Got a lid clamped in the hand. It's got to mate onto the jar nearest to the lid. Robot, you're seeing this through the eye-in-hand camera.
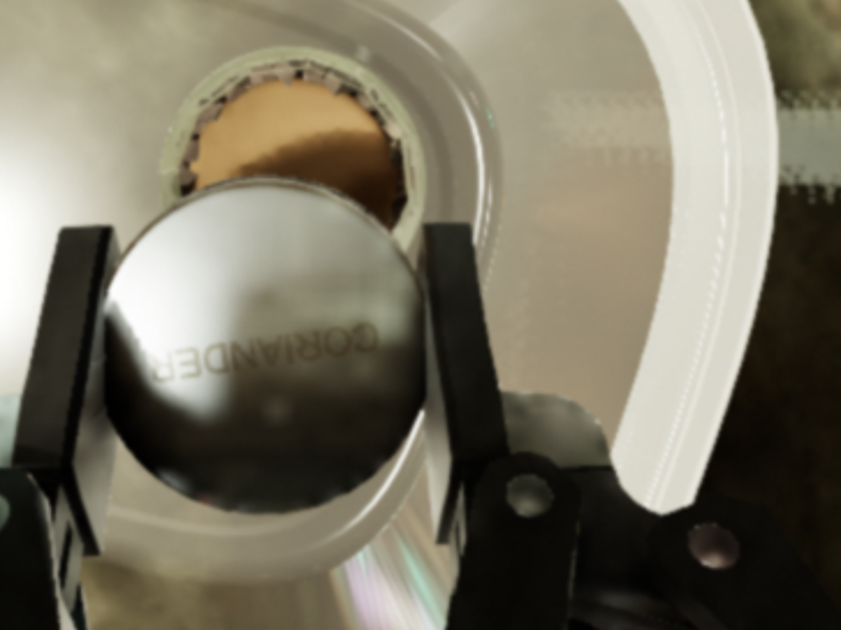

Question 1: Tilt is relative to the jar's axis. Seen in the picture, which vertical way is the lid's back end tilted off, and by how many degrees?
Up, 4°
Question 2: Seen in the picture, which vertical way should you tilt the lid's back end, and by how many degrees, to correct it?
Down, 4°
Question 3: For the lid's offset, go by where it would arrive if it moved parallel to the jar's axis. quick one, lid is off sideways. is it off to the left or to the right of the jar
to the left
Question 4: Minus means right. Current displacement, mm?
3.5 mm
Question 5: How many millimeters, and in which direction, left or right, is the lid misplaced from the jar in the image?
3.5 mm, left
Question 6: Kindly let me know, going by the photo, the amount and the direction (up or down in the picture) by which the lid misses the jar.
Down, 19.9 mm
